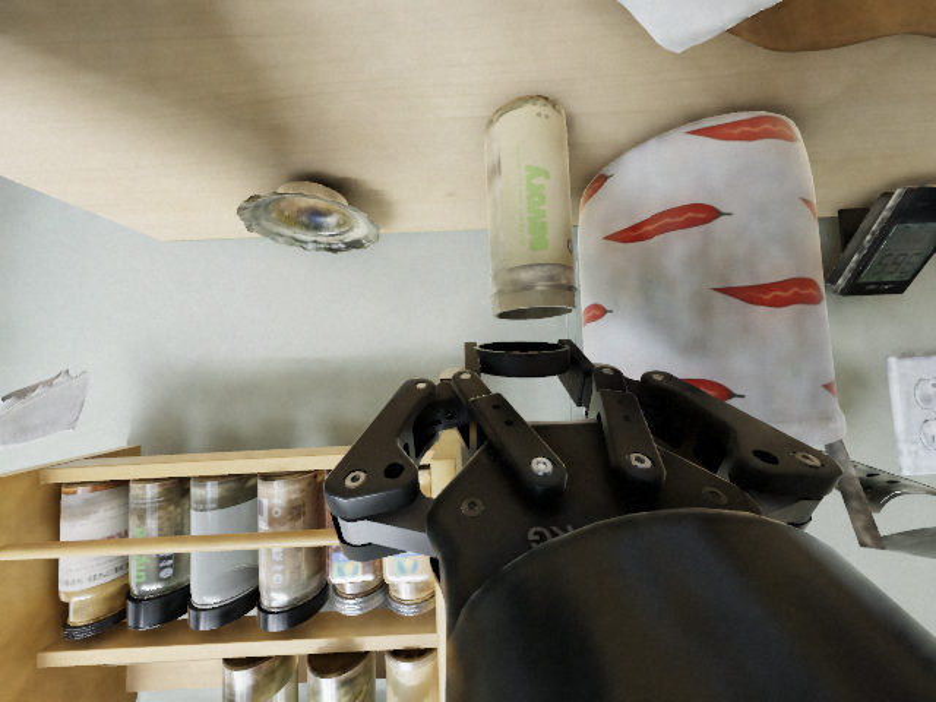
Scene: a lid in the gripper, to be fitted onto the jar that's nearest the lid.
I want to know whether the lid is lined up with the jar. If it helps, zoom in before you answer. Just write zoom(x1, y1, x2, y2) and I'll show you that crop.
zoom(440, 220, 630, 410)
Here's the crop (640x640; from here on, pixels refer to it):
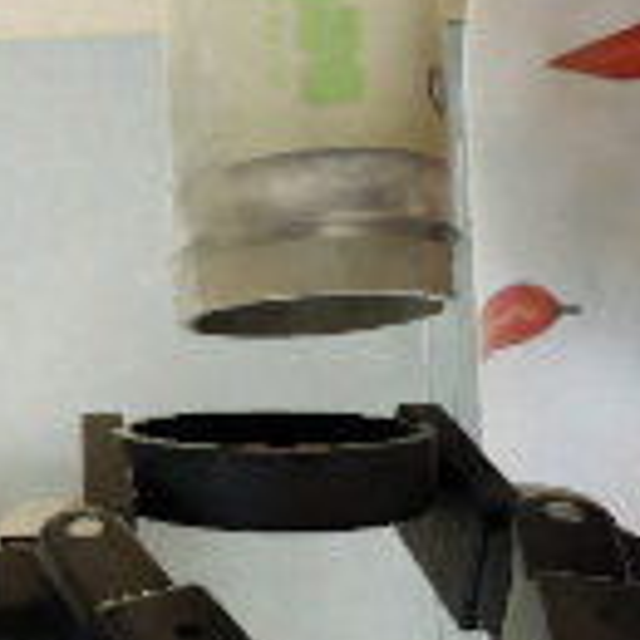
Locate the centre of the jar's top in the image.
(313,318)
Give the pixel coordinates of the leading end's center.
(270,426)
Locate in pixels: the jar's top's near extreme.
(315,293)
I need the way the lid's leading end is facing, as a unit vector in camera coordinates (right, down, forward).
[-0.02, -0.99, -0.14]
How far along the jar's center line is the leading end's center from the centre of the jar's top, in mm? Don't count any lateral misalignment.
17.4 mm
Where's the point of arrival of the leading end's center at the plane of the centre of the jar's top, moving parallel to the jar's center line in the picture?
(265,318)
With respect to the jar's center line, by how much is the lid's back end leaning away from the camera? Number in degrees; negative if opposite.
10
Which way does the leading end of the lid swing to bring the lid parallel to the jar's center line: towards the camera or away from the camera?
away
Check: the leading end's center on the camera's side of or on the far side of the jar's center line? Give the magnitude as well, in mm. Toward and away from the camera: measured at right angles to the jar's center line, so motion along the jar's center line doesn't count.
Hard to tell from this view: somewhere between 11.0 mm to the camera's side and 10.0 mm to the far side. A closer look or another angle would help.
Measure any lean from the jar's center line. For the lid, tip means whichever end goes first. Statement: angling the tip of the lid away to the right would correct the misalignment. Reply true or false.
false
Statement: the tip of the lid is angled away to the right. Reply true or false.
true
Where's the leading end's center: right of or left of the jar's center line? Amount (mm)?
7.5 mm left
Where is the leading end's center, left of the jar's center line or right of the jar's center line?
left
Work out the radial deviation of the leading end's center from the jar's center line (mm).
8.3
